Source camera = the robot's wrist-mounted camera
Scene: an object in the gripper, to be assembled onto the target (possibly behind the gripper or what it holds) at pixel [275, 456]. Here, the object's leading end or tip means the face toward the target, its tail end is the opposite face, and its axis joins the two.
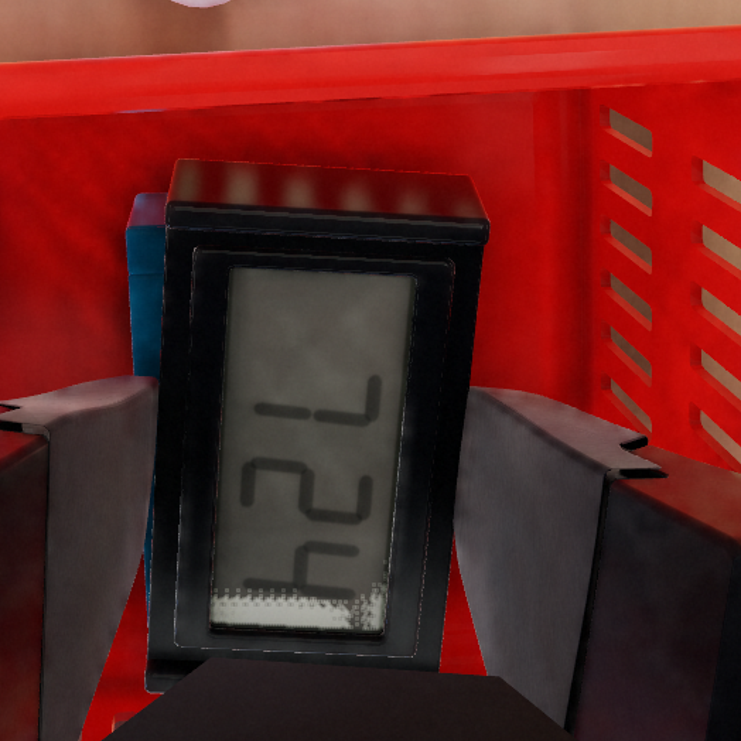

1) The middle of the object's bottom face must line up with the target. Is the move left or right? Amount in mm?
left, 4.0 mm
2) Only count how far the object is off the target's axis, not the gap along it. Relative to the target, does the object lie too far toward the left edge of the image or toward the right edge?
It lies too far toward the right edge.
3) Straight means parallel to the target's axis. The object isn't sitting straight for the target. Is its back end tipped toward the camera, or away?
Away
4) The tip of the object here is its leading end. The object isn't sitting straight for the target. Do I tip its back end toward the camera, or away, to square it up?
Toward
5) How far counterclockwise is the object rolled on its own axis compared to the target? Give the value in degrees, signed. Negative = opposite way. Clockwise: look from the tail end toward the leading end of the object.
-5
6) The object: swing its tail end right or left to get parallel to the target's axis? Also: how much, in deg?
right, 1 degree
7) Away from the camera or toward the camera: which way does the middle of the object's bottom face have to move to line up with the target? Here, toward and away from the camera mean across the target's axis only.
away
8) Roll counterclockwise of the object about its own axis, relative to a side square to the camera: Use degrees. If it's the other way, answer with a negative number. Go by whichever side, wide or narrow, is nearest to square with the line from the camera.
-6
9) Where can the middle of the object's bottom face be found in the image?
(307, 400)
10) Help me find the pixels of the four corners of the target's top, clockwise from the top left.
(122, 226), (412, 215), (418, 669), (147, 681)
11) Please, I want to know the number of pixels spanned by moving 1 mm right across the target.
8.3
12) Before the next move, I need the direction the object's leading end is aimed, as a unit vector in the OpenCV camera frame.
[-0.02, -0.25, 0.97]
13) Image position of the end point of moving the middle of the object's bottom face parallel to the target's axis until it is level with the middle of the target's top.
(306, 388)
